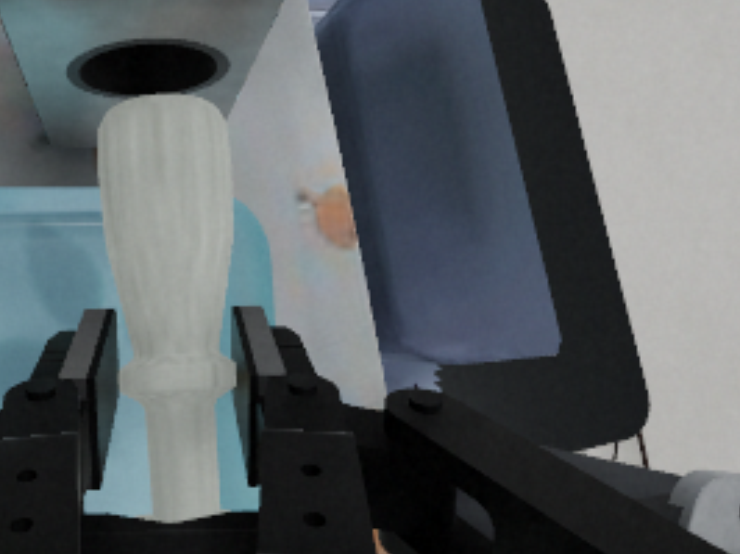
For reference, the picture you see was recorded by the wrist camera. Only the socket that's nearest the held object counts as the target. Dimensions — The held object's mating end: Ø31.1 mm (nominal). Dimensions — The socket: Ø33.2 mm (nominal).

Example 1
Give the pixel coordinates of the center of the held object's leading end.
[161, 114]
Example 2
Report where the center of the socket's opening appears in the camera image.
[148, 72]
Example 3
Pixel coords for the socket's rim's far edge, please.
[150, 95]
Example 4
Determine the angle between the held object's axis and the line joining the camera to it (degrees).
69
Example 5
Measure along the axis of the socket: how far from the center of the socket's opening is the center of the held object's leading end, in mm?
11 mm
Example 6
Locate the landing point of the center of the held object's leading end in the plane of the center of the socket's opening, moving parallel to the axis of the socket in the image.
[158, 71]
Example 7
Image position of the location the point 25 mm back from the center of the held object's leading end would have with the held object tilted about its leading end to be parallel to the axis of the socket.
[167, 217]
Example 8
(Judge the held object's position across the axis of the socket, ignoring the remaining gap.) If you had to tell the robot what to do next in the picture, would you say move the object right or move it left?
I'd say move it left.
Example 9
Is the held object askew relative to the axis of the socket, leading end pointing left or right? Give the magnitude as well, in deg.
0 degrees
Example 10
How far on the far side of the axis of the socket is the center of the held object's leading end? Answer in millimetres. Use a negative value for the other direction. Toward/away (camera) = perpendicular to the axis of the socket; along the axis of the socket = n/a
0
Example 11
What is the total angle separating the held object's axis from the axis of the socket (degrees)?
4
